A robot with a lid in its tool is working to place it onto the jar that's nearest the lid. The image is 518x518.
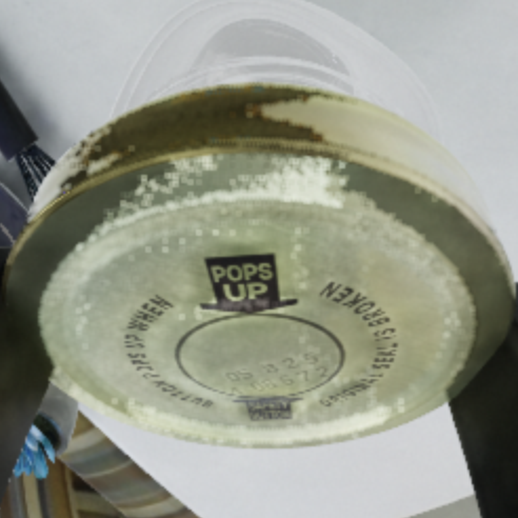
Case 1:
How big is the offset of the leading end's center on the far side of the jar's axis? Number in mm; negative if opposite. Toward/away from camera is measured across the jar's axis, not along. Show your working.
Leading end at x=258, y=298, jar at x=268, y=254
Gap along the axis ≈ 13.1 mm
Pushed straight on, it lands at x=260, y=254
Its miss has a component of 0.3 px further from the camera
Scale that way ≈ 5.41 px/mm
Offset = 0.3 / 5.41 = 0.1 mm
So: 0.1
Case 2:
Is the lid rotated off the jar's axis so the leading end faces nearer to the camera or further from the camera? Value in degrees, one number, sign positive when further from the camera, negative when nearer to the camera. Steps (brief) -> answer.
Leading end at x=258, y=298
10 mm back along its center line: x=257, y=360
If it were straight, that would be at x=256, y=343
The difference has a component of 20.1 px further from the camera
At about 6.14 px/mm, that's 20.1 / 6.14 = 3.3 mm
Its rear end leans asin(3.3 / 10) = 19° that way, so its leading end points nearer to the camera
So: -19
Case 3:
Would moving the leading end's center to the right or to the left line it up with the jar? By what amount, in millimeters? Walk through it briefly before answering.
Leading end at x=258, y=298, jar at x=268, y=254
Gap along the axis ≈ 13.1 mm
Pushed straight on, it lands at x=260, y=254
Its miss has a component of 8.2 px to the left
Scale that way ≈ 6.12 px/mm
Offset = 8.2 / 6.12 = 1.3 mm
So: Right, 1.3 mm
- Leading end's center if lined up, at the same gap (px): x=268, y=298
